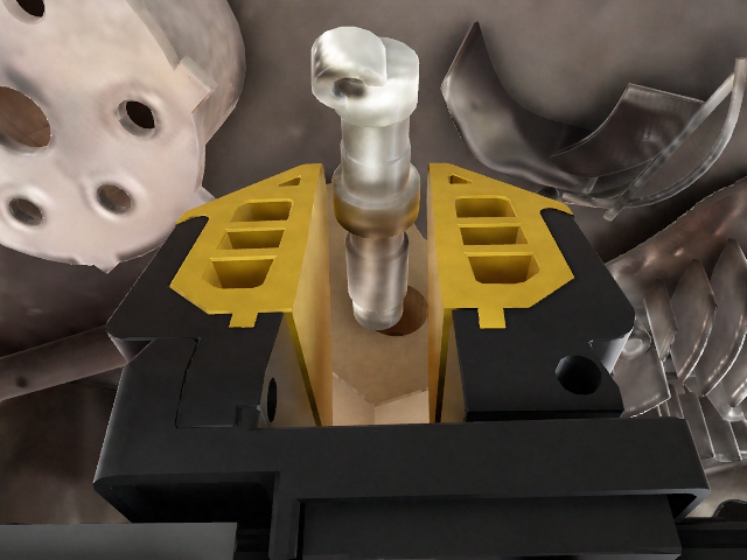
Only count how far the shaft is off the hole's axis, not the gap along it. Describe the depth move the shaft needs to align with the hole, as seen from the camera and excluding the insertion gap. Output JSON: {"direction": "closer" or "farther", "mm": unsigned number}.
{"direction": "farther", "mm": 3}

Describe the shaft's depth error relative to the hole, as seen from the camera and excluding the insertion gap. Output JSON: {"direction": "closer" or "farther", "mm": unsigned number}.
{"direction": "closer", "mm": 3}

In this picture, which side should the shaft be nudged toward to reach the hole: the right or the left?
It should be nudged toward the right.

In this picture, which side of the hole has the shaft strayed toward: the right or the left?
It has strayed toward the left.
